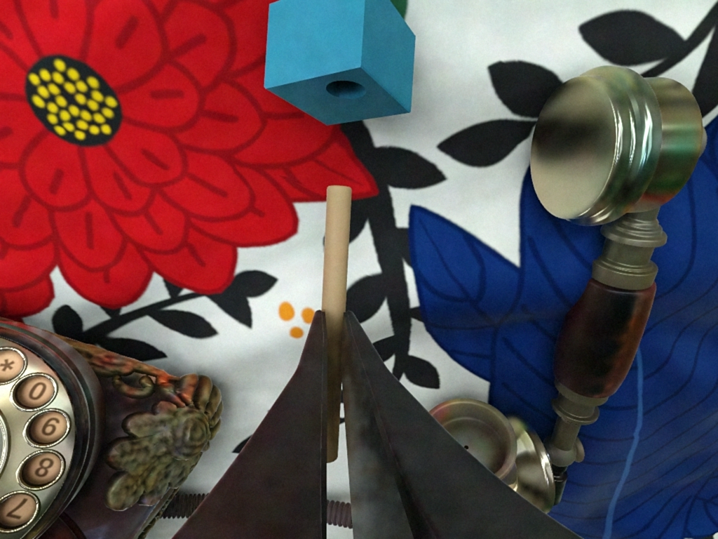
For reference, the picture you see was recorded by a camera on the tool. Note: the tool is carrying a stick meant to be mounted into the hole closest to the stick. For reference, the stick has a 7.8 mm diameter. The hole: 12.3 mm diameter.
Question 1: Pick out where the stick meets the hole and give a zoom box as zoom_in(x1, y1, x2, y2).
zoom_in(200, 20, 460, 280)
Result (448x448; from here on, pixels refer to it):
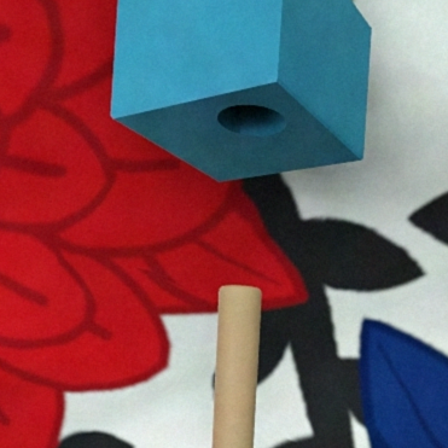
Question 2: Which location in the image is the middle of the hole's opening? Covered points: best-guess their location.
(252, 121)
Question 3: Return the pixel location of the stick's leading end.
(240, 287)
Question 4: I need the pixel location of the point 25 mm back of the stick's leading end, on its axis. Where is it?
(233, 423)
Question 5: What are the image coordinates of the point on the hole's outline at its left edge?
(217, 117)
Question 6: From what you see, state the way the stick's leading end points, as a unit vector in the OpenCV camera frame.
[0.05, -1.00, -0.08]
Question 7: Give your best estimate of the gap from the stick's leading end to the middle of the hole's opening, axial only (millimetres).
28.7 mm
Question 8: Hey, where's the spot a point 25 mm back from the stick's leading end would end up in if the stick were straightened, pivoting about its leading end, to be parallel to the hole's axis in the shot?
(231, 423)
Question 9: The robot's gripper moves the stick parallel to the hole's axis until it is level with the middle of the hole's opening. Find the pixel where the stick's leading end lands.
(250, 131)
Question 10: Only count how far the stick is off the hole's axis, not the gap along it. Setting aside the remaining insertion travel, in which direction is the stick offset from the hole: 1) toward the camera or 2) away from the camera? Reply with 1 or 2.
2
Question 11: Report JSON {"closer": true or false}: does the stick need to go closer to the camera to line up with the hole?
{"closer": true}
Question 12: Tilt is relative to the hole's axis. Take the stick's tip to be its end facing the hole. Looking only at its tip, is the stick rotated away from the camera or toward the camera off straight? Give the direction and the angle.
Toward the camera, 5°
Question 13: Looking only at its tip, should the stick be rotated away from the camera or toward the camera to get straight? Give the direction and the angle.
Away from the camera, 5°
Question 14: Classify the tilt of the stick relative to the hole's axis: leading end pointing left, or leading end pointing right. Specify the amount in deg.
left, 1°
